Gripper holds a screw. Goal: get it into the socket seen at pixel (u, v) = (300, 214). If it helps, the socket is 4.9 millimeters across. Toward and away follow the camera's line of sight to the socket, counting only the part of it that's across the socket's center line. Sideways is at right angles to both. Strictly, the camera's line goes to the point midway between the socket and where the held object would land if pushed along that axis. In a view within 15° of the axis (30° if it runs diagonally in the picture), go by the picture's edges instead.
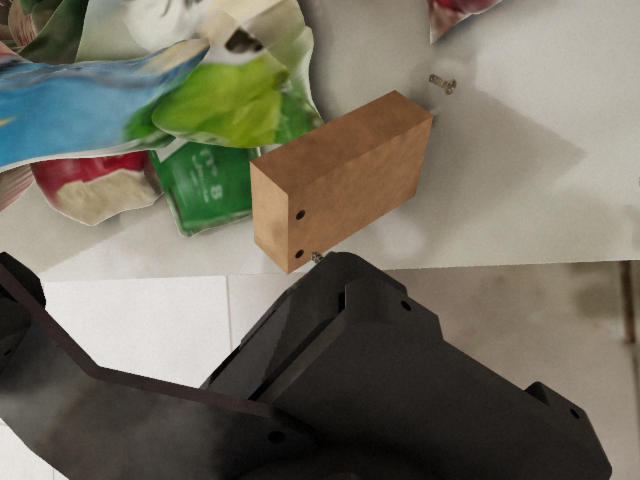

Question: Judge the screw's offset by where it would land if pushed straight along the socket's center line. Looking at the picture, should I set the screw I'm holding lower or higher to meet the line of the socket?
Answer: higher
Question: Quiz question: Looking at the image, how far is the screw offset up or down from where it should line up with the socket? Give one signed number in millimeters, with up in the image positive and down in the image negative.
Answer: -8.0 mm
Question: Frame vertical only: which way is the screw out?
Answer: Toward the bottom
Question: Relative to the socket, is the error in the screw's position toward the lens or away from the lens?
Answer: Toward the lens
